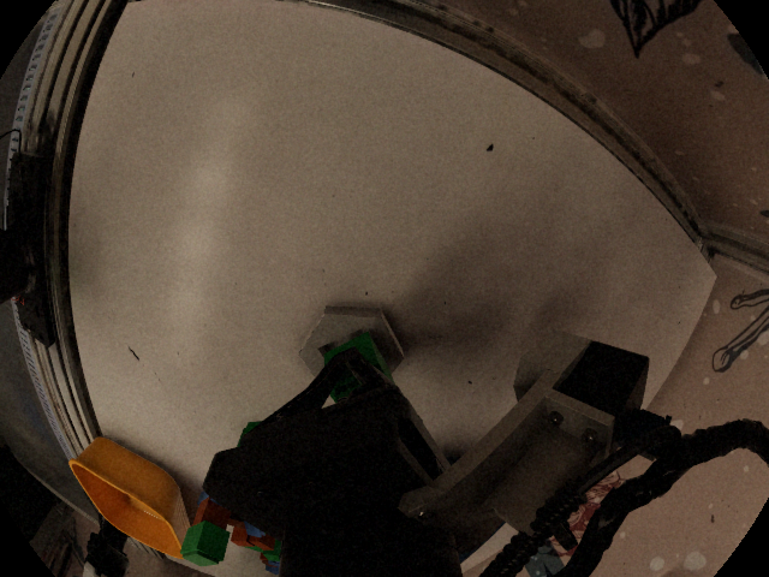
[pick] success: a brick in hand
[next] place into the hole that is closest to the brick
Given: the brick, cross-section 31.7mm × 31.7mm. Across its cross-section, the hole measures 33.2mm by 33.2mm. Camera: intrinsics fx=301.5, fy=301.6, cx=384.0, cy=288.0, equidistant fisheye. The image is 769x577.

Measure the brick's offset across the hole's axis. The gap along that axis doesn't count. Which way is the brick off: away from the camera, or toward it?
toward

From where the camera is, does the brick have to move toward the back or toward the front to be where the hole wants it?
back

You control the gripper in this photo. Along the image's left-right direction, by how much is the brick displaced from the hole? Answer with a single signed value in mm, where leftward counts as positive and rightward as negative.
-4.0 mm

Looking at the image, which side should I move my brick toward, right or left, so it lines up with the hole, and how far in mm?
Left, 4.0 mm

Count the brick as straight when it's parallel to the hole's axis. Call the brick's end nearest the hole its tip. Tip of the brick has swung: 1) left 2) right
1

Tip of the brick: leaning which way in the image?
Left
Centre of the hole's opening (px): (351, 357)
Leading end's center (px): (357, 361)
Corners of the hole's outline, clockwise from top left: (317, 348), (361, 328), (383, 366), (341, 383)
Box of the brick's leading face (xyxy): [323, 331, 388, 388]
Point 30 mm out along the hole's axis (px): (350, 385)
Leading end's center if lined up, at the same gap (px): (350, 363)
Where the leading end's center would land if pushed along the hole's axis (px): (357, 355)
